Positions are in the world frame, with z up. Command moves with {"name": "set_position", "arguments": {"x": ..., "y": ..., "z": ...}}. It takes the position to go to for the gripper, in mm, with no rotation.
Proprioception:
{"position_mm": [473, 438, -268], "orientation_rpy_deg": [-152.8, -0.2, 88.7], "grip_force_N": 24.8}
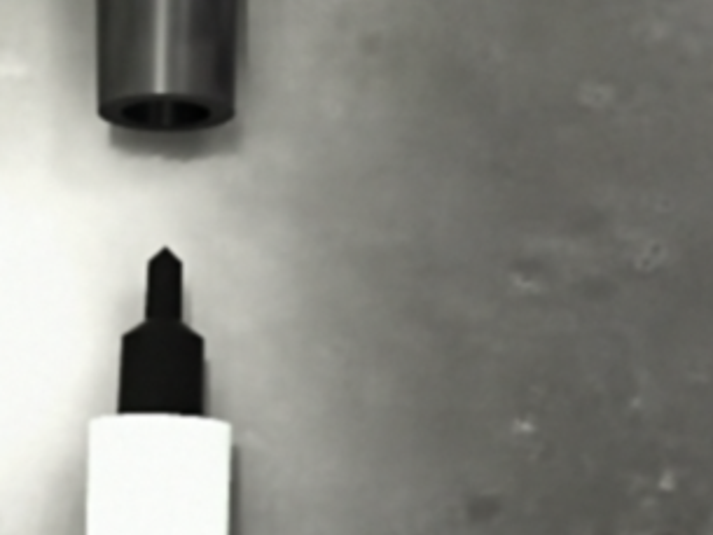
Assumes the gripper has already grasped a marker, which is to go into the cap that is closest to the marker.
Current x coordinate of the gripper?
473 mm
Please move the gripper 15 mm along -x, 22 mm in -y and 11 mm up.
{"name": "set_position", "arguments": {"x": 458, "y": 416, "z": -257}}
